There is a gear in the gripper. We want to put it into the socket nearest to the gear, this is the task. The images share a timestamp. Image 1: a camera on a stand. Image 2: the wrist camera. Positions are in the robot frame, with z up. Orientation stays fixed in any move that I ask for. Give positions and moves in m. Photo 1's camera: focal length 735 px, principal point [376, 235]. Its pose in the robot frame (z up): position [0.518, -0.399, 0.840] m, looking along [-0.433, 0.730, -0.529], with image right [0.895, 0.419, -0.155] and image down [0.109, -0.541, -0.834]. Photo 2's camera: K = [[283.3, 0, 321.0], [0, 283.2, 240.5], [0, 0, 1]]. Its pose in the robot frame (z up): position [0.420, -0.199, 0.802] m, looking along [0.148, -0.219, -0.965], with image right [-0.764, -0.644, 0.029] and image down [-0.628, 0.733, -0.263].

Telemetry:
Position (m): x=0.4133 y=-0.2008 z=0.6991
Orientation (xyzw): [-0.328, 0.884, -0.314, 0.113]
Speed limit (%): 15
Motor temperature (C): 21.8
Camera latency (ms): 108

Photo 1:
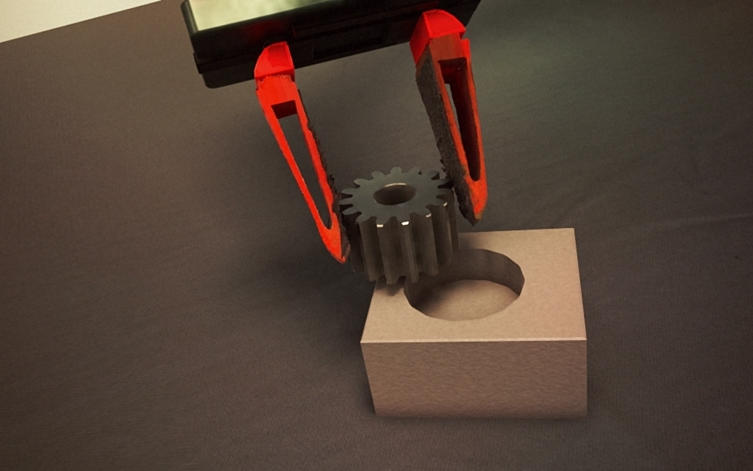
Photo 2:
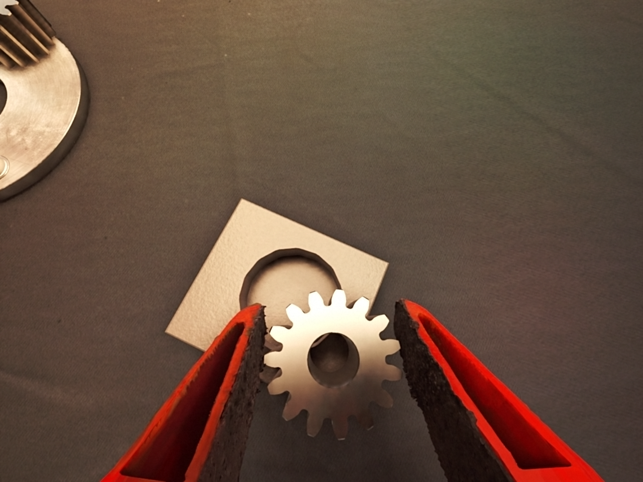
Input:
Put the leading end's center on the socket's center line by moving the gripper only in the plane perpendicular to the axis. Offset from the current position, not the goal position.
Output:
x=0.0253 y=-0.0055 z=0.0000
